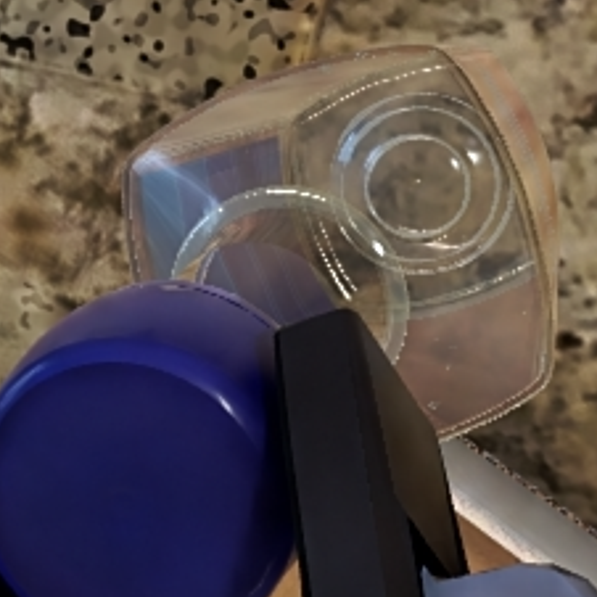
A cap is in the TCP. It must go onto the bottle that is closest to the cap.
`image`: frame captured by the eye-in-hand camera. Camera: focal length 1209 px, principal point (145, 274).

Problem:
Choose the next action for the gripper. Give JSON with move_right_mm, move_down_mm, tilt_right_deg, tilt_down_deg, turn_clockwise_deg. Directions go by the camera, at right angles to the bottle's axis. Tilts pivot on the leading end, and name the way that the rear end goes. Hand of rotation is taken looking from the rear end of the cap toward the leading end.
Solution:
{"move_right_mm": 1.7, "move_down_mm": -3.6, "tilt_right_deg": -5, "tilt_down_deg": -2, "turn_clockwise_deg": 0}
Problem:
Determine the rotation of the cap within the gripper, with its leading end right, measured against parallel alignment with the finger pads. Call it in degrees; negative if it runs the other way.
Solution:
0
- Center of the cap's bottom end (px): (178, 420)
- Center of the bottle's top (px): (250, 337)
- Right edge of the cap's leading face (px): (327, 431)
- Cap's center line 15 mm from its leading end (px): (143, 476)
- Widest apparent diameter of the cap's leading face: 295 px
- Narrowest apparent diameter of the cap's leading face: 271 px
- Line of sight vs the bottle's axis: 19°
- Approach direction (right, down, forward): [0.32, -0.17, 0.93]
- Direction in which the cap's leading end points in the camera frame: [0.24, -0.22, 0.95]
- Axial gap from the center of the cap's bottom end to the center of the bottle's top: 23.2 mm
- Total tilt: 6°
